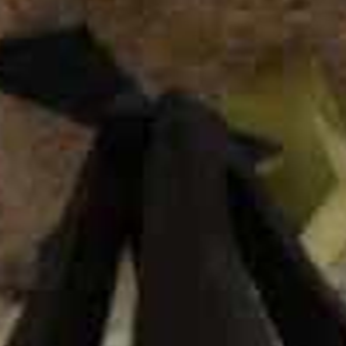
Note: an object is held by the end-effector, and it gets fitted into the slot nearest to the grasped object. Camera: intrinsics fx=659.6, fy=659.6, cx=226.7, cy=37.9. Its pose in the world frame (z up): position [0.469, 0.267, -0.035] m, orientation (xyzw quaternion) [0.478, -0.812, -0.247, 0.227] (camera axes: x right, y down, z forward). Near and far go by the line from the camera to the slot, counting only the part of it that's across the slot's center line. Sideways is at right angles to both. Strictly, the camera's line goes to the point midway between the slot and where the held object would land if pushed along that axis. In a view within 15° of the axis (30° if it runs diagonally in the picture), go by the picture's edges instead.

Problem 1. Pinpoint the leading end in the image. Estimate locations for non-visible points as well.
[246, 167]
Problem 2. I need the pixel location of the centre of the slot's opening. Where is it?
[253, 171]
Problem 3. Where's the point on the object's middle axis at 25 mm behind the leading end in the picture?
[170, 127]
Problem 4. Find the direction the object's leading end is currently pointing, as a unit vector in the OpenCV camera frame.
[0.56, 0.43, 0.71]
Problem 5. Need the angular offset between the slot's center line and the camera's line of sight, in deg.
20
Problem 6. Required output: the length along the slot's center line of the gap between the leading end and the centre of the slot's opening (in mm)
3.4
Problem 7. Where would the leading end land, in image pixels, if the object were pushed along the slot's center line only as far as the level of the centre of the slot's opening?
[252, 170]
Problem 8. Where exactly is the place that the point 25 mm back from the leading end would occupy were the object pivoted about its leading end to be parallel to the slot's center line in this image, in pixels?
[200, 144]
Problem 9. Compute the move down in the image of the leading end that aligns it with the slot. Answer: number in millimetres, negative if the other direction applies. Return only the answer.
0.1
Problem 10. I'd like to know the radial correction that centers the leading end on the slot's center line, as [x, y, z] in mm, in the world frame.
[-0.2, -0.2, 0.3]
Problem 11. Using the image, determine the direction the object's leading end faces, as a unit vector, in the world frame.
[-0.96, -0.18, -0.22]
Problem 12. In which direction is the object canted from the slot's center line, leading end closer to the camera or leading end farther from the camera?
closer
